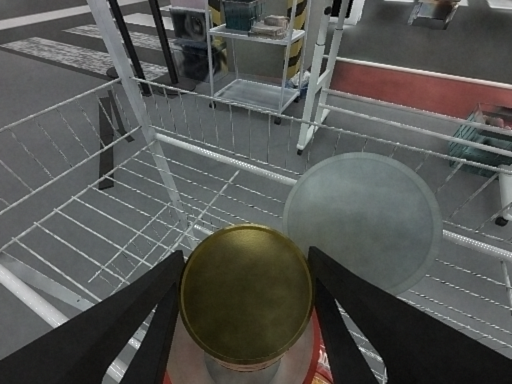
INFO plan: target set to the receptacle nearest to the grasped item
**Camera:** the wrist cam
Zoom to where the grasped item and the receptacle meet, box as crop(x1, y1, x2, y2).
crop(100, 104, 380, 384)
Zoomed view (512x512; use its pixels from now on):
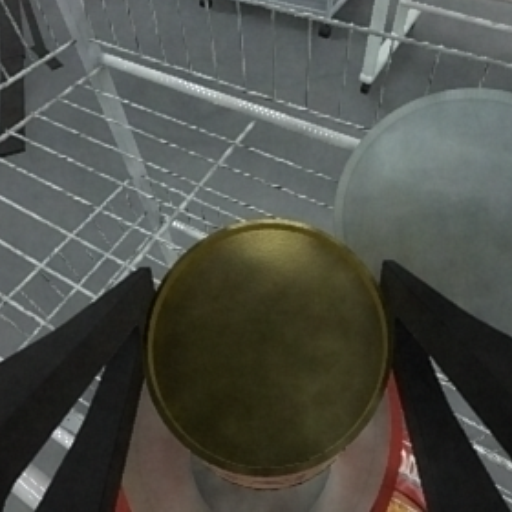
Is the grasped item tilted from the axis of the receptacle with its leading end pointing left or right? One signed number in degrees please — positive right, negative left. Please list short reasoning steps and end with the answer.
Leading end at (269, 368)
30 mm back along its center line: (269, 336)
If it were straight, that would be at (267, 335)
The difference has a component of 2.1 px right
At about 3.71 px/mm, that's 2.1 / 3.71 = 0.6 mm
Its upper end leans asin(0.6 / 30) = 1° that way, so its leading end points left
Answer: -1
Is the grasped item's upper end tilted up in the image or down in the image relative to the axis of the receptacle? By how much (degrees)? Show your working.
Leading end at (269, 368)
30 mm back along its center line: (269, 336)
If it were straight, that would be at (267, 335)
The difference has a component of 0.9 px down in the image
At about 3.8 px/mm, that's 0.9 / 3.8 = 0.2 mm
Its upper end leans asin(0.2 / 30) = 0° that way
Answer: 0°
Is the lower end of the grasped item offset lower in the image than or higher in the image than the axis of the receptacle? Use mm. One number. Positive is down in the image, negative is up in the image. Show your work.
Leading end at (269, 368), receptacle at (255, 398)
Gap along the axis ≈ 6.8 mm
Pushed straight in, it lands at (270, 374)
Its miss has a component of 24.3 px up in the image
Scale that way ≈ 3.36 px/mm
Offset = 24.3 / 3.36 = 7.2 mm
Answer: -7.2
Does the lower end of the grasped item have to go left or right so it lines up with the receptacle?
left
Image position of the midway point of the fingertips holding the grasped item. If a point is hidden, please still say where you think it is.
(268, 281)
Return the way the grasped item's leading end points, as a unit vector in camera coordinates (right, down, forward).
[-0.02, 0.67, 0.75]
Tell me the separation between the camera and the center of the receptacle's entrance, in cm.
15.5 cm
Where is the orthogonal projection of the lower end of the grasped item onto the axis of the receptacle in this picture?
(254, 393)
